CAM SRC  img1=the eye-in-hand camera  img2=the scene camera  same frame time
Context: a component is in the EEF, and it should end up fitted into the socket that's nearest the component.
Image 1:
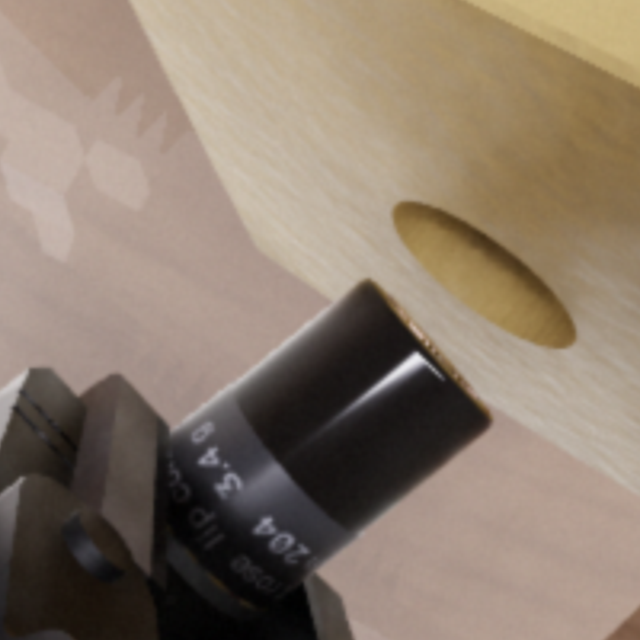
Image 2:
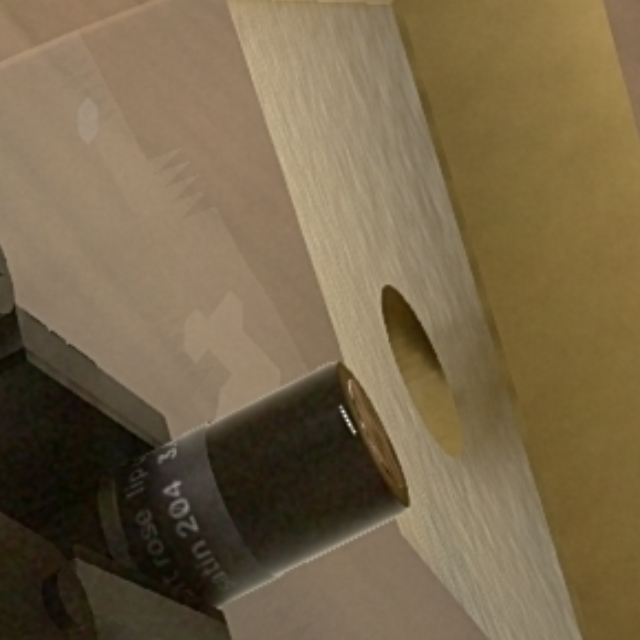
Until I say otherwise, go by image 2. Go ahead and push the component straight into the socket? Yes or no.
No. Swing the component's tail end 4 deg up in the image and 19 deg towards the camera, pivoting on its leading end. Shift the component 4 mm up in the image and 3 mm towards the camera. Then push it straight in.
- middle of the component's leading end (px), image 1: (434, 346)
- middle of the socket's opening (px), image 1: (481, 277)
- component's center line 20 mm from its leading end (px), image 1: (266, 483)
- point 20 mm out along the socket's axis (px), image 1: (340, 452)
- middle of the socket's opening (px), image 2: (419, 371)
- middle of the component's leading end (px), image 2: (377, 431)
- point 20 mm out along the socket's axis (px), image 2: (249, 443)
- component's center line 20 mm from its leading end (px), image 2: (216, 512)
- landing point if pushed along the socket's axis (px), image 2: (429, 409)
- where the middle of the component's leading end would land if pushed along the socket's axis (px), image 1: (476, 294)
